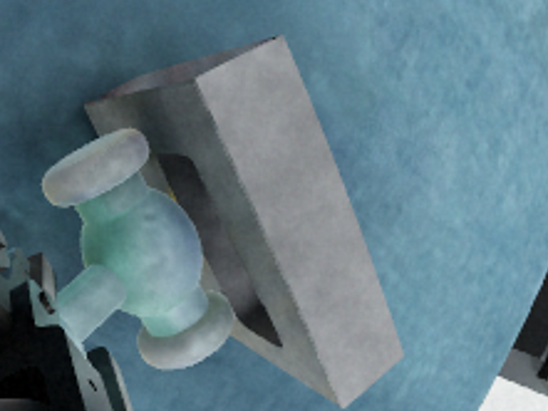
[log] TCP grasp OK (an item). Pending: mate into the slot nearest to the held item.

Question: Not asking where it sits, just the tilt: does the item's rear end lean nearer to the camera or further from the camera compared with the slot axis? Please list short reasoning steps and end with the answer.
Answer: If it were straight, the item would be seen about 75° from end-on
It's seen about 52° from end-on
Its rear end leans 75 - 52 = 23° nearer to the camera, so its leading end points further from the camera
Answer: Nearer

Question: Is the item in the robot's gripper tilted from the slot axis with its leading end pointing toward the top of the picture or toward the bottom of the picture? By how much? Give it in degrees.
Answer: 9 deg up
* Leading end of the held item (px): [176, 221]
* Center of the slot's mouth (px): [219, 252]
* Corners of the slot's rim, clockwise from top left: [151, 152], [193, 155], [288, 353], [238, 323]
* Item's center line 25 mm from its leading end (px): [128, 264]
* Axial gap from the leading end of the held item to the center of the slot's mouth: 6.6 mm
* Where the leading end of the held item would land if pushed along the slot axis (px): [192, 211]
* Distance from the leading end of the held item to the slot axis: 16.5 mm
